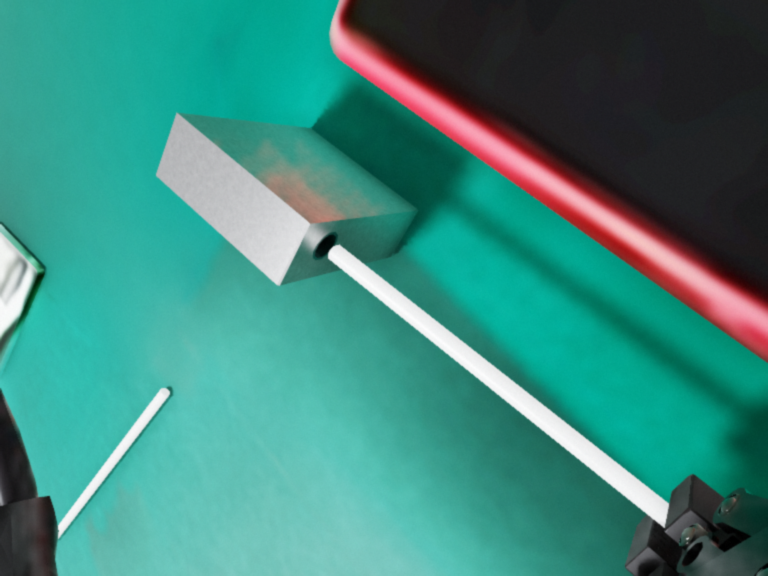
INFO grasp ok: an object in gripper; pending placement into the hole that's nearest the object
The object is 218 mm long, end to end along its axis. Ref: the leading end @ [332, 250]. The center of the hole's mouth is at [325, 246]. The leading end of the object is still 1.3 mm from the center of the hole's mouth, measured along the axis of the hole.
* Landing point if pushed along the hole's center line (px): [329, 247]
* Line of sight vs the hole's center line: 65°
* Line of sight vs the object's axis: 67°
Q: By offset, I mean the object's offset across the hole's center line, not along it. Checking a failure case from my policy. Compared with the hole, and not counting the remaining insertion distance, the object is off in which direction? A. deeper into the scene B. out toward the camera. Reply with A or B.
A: A
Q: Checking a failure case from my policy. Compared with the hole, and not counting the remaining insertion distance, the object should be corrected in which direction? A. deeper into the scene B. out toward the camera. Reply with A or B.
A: B
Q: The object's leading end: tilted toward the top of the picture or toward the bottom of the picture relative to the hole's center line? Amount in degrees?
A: Down, 1°
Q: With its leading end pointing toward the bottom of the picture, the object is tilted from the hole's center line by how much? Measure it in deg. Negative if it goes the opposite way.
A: 1
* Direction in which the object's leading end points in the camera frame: [-0.75, -0.59, 0.29]
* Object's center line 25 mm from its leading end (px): [404, 307]
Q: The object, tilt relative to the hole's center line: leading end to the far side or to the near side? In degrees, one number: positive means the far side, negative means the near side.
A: -1
